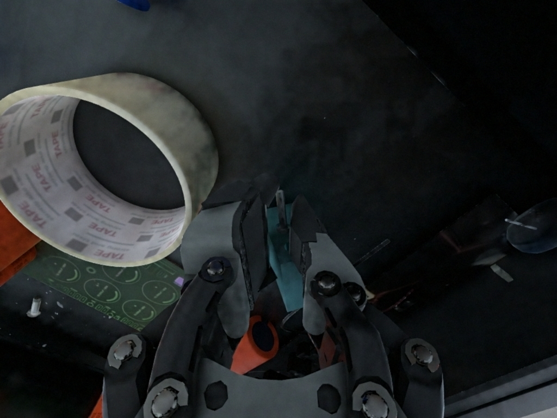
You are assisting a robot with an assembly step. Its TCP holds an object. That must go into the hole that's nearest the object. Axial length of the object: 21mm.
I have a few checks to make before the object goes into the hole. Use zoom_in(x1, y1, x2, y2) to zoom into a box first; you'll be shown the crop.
zoom_in(220, 160, 330, 270)
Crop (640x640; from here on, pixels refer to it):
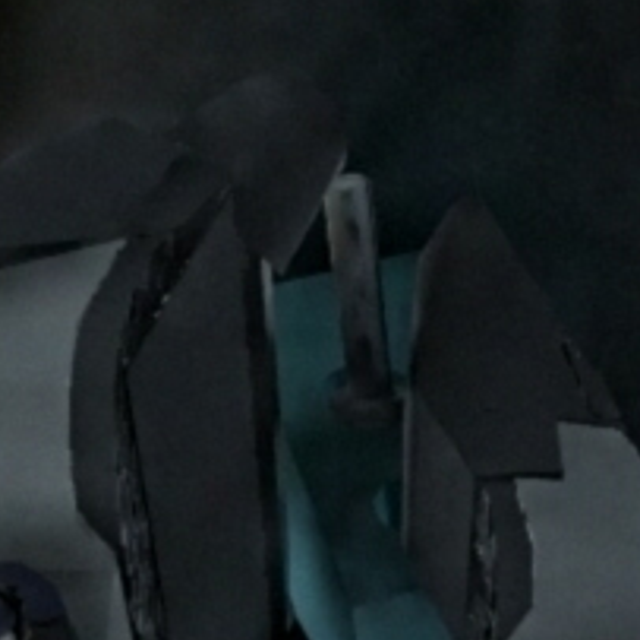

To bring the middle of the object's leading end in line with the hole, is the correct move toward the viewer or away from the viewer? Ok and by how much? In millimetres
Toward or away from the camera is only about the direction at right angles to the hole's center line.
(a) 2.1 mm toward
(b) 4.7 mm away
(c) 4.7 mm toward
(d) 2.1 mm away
c

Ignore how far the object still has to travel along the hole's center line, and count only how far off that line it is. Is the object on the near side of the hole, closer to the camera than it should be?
No

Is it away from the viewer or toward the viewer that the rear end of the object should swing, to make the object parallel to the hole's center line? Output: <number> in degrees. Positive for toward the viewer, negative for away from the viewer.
+17

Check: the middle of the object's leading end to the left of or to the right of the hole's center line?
Left

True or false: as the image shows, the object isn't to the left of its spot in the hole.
False
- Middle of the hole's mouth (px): x=425, y=506
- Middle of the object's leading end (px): x=373, y=414
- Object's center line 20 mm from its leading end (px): x=347, y=190
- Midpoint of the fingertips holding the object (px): x=369, y=271
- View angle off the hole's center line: 50°
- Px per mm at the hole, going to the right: 11.5
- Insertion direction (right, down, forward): [0.11, 0.85, 0.52]
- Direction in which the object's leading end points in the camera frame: [0.11, 0.96, 0.24]
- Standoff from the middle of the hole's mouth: 6.9 mm
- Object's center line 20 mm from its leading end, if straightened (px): x=348, y=215
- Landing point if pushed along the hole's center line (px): x=381, y=476
